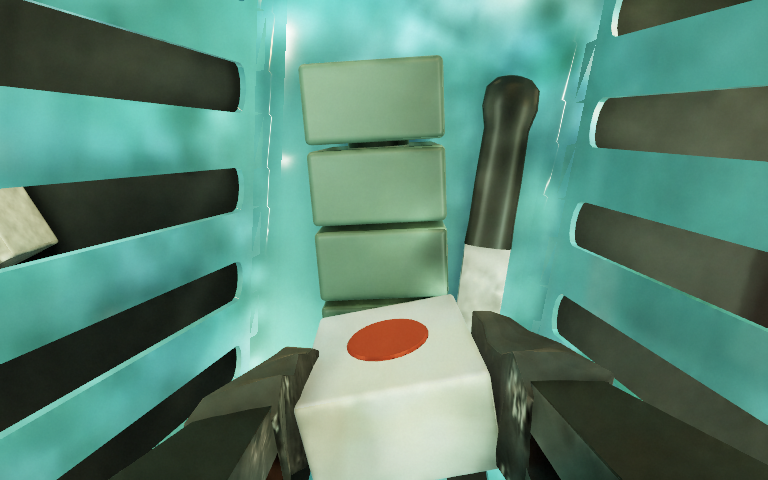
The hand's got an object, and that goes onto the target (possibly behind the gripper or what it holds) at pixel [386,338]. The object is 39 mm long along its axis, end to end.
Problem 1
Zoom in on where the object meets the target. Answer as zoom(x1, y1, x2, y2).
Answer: zoom(250, 220, 490, 460)
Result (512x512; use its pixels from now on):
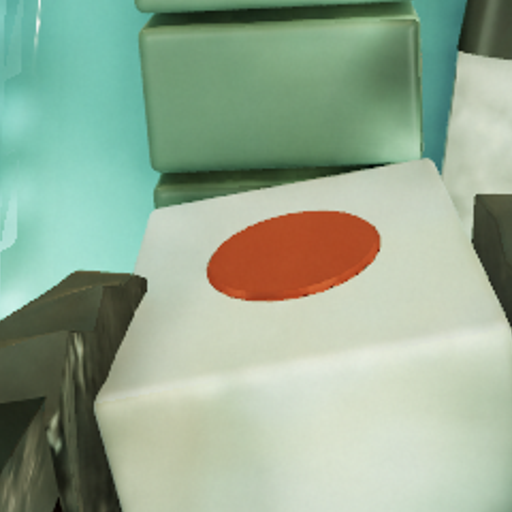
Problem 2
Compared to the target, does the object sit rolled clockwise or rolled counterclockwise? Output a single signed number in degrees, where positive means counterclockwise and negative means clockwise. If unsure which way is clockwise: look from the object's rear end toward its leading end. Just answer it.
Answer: 8
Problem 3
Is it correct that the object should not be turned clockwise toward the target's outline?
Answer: No
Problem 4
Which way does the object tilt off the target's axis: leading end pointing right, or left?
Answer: Left
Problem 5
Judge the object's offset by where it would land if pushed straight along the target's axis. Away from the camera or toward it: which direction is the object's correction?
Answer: Away from the camera.
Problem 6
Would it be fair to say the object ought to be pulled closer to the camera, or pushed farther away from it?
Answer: pushed
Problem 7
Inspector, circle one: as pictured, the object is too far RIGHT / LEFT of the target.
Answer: Right
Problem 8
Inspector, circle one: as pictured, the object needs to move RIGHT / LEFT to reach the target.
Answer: Left
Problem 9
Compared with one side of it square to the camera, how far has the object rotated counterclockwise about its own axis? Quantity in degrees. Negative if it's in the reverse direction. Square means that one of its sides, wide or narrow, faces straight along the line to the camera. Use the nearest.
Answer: 7
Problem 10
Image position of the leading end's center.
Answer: (305, 255)
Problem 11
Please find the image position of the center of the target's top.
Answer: (290, 252)
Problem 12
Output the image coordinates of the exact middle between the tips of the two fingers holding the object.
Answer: (303, 319)
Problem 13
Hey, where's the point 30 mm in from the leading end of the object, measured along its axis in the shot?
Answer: (316, 403)
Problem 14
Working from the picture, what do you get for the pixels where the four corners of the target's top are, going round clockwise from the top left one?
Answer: (149, 188), (425, 176), (428, 315), (163, 324)
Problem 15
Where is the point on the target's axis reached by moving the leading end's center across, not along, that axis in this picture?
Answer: (289, 277)
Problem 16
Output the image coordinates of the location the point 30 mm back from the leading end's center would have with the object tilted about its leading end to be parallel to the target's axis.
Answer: (299, 404)
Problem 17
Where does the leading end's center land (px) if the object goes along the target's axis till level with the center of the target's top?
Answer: (306, 232)
